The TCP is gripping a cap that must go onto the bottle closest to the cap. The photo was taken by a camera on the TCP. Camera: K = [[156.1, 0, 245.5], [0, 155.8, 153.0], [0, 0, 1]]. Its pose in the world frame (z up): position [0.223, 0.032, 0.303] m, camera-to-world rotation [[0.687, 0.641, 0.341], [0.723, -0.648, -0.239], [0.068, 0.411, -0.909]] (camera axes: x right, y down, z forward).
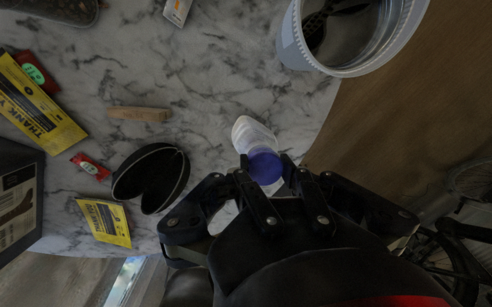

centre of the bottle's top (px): [260, 158]
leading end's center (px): [262, 163]
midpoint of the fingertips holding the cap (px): [262, 161]
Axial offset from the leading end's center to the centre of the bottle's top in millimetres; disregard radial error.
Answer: Can't tell exactly from this far: roughly 5 to 25 mm. A closer look would settle it.
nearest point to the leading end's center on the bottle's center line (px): [263, 165]
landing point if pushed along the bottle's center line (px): [260, 156]
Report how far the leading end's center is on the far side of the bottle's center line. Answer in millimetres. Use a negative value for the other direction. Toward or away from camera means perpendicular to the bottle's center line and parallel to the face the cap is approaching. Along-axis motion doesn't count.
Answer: -1.6
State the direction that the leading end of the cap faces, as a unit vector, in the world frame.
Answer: [0.01, 0.00, -1.00]
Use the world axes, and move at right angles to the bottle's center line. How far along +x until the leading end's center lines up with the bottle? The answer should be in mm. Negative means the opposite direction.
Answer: 1.5
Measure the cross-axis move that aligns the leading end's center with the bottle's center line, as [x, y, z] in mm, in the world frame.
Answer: [1.5, -0.5, 0.0]
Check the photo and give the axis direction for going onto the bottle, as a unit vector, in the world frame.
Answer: [0.00, 0.00, -1.00]
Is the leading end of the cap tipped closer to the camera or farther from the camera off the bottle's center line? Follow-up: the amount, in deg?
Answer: farther, 0.4°
